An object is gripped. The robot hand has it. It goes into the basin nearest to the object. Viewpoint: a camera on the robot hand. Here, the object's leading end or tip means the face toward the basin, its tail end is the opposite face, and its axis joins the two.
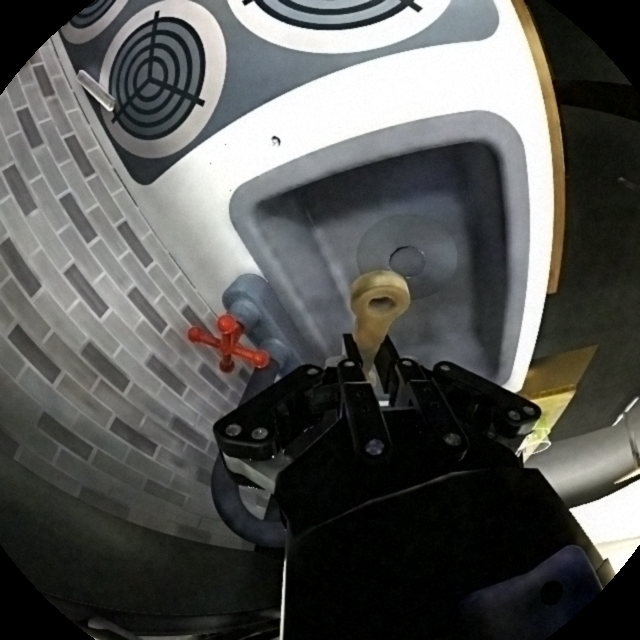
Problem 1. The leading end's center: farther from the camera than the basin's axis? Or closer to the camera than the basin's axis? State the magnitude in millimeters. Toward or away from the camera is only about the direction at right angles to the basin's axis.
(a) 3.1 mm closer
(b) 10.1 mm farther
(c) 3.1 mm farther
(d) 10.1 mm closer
b

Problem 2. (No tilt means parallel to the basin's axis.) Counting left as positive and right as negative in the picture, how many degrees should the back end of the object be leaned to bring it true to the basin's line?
11.4°

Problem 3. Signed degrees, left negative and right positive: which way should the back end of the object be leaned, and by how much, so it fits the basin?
-11.4°

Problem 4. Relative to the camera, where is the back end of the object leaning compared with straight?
Away from the camera

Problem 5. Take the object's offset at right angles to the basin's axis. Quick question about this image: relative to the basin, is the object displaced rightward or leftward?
It's displaced leftward.

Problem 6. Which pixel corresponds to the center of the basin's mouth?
(406, 314)

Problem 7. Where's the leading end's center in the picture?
(363, 352)

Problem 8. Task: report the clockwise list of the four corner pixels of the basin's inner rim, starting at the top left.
(242, 208), (499, 134), (496, 383), (353, 396)

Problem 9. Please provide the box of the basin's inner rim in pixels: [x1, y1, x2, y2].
[242, 134, 499, 396]

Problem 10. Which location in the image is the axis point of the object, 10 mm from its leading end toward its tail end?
(364, 364)

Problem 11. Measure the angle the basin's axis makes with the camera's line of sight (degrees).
43.3

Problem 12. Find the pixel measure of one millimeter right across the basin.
1.3

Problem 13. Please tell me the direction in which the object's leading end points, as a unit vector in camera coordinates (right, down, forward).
[-0.01, -0.82, 0.57]

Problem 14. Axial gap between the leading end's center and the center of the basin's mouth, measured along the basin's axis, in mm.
30.2 mm

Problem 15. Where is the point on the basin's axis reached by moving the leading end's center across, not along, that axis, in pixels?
(407, 345)

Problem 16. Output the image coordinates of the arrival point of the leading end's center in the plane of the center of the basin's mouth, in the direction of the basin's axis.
(367, 321)
